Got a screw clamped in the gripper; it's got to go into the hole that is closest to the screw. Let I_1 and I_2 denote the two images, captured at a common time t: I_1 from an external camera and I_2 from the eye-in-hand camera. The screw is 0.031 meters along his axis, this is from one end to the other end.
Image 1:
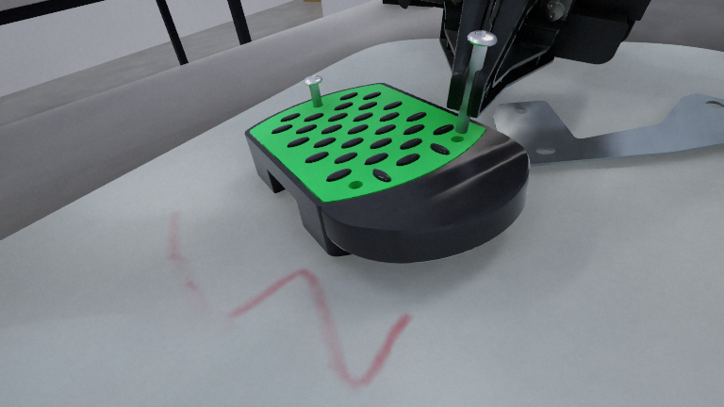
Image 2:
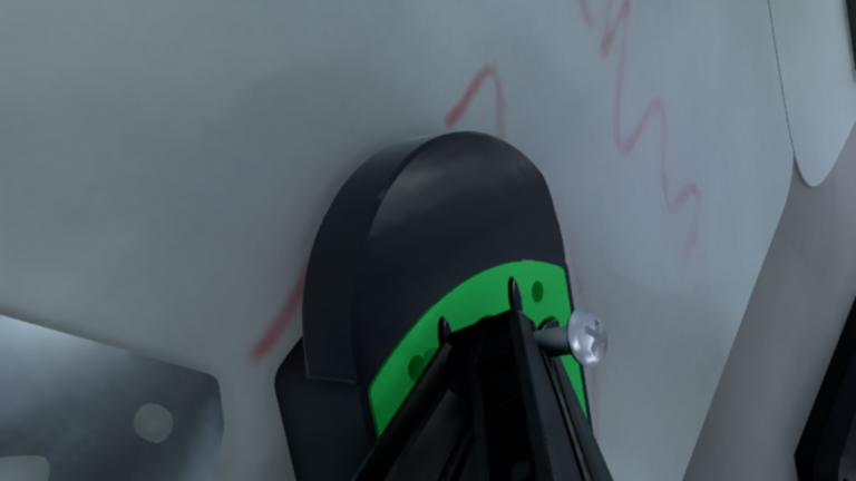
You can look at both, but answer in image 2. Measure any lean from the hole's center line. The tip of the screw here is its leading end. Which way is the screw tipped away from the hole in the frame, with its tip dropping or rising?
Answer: dropping
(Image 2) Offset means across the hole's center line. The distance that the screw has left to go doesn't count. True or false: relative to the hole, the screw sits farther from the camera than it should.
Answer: False
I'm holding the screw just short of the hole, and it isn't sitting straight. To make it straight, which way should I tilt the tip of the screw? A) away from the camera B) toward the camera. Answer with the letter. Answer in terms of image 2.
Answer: B
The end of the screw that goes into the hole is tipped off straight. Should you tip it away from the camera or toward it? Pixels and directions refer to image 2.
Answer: toward
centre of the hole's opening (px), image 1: [457, 139]
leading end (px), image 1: [461, 130]
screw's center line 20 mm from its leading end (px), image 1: [474, 71]
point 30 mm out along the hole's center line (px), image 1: [455, 44]
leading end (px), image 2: [432, 361]
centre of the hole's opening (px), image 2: [417, 368]
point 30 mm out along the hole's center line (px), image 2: [587, 385]
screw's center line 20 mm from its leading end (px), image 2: [531, 345]
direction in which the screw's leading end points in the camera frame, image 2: [-0.68, 0.21, 0.70]
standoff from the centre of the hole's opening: 4 mm
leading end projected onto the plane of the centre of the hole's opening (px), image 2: [414, 359]
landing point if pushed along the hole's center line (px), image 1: [461, 140]
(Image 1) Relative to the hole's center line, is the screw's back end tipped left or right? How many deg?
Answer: 11° right
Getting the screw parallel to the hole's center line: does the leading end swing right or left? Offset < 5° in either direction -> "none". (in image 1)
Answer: right
